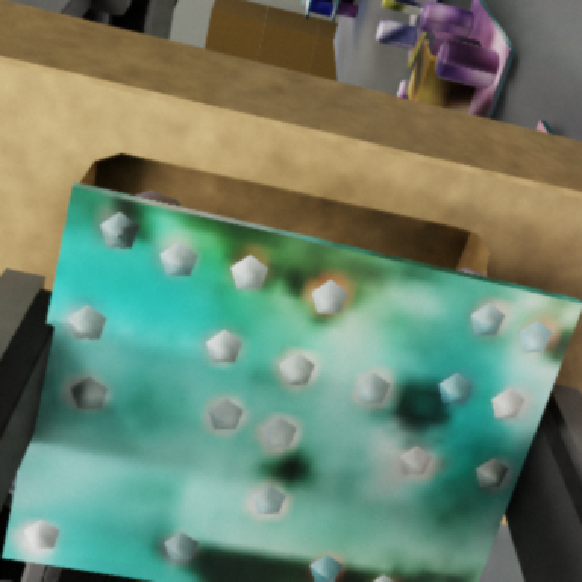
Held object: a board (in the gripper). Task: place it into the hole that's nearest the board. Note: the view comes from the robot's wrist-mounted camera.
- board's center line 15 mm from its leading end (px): (285, 422)
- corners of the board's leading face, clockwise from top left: (118, 179), (505, 275), (420, 508), (60, 439)
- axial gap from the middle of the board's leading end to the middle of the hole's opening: 7 mm
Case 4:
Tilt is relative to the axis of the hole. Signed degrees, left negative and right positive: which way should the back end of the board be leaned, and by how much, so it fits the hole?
-2°
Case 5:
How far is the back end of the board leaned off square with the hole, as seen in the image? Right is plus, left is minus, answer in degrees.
2°
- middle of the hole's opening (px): (266, 319)
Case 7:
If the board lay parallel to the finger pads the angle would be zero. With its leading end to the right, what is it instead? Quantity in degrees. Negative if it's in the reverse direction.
0
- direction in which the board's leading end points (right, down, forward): [-0.09, -0.30, 0.95]
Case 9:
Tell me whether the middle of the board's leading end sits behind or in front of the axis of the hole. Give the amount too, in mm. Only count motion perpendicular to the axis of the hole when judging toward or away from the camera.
0 mm
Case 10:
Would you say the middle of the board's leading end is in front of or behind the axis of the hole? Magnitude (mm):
0 mm
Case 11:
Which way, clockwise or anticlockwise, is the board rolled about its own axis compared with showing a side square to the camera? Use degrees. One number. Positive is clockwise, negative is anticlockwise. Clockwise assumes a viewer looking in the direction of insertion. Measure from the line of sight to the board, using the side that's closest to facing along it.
17
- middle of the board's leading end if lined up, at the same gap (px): (264, 354)
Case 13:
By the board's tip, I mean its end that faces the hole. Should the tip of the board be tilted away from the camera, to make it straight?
No
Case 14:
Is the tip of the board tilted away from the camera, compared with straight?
Yes
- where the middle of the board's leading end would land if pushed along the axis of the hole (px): (283, 322)
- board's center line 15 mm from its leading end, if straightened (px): (278, 445)
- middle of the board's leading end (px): (282, 358)
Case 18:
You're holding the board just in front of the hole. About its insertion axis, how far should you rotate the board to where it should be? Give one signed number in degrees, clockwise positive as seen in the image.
-2°
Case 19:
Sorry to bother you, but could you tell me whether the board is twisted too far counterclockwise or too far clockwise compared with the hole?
Clockwise
